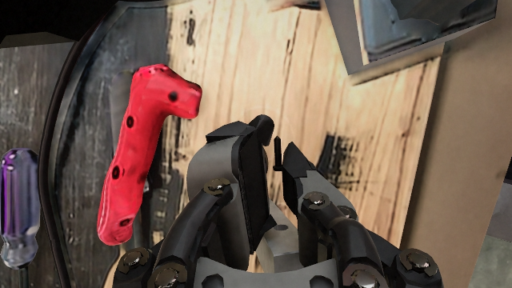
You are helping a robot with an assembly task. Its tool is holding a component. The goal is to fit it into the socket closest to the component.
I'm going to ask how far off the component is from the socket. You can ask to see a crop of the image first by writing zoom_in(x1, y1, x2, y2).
zoom_in(200, 110, 370, 280)
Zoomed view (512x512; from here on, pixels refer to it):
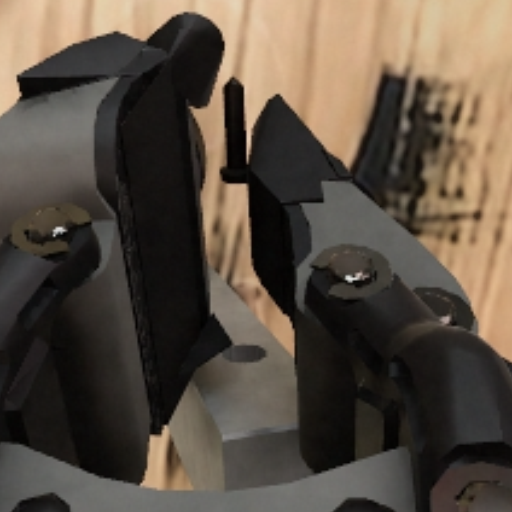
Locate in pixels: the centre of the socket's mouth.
(244, 353)
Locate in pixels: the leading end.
(238, 179)
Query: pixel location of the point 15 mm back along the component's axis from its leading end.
(233, 98)
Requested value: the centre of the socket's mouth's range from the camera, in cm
15.1 cm
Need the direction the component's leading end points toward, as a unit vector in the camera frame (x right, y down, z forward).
[0.07, 0.97, 0.24]
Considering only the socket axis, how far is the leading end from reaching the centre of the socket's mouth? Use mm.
32.0 mm
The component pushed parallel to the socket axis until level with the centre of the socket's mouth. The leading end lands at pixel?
(247, 353)
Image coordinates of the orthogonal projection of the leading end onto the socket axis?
(234, 180)
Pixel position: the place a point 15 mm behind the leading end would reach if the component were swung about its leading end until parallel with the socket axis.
(233, 96)
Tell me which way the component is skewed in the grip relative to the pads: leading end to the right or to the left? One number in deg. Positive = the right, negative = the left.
-1
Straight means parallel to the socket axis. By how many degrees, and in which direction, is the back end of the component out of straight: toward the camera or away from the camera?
9°, toward the camera
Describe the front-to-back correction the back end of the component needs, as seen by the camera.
Leaning away from the camera
